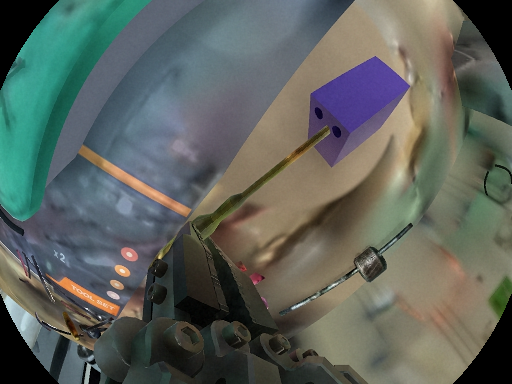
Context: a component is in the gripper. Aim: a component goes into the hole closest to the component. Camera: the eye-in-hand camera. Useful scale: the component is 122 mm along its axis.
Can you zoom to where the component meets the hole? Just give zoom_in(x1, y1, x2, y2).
zoom_in(250, 100, 350, 200)
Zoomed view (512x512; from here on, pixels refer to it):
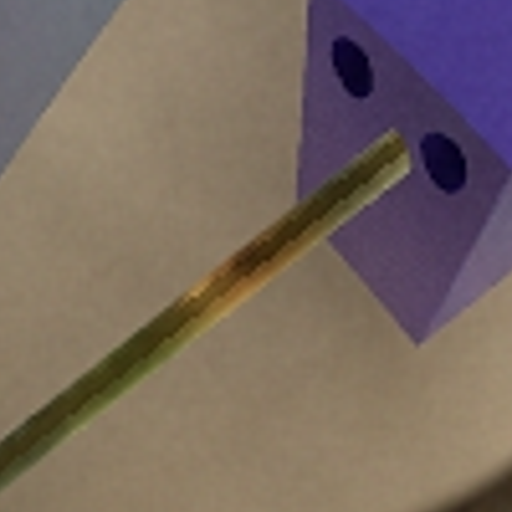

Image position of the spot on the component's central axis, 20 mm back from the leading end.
(216, 293)

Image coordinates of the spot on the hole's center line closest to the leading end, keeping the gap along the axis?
(415, 182)

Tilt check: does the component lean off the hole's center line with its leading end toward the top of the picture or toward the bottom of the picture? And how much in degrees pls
1° up

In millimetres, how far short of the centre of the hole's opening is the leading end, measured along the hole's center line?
3.3 mm

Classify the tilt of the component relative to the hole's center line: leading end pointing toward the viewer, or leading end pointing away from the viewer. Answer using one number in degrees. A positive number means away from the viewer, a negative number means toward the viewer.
-7

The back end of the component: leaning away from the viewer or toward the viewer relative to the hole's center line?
Away

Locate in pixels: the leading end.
(401, 149)

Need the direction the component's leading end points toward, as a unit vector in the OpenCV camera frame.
[0.77, -0.60, -0.20]

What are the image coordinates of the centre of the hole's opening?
(443, 162)

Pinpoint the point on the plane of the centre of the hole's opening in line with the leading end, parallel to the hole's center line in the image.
(429, 129)
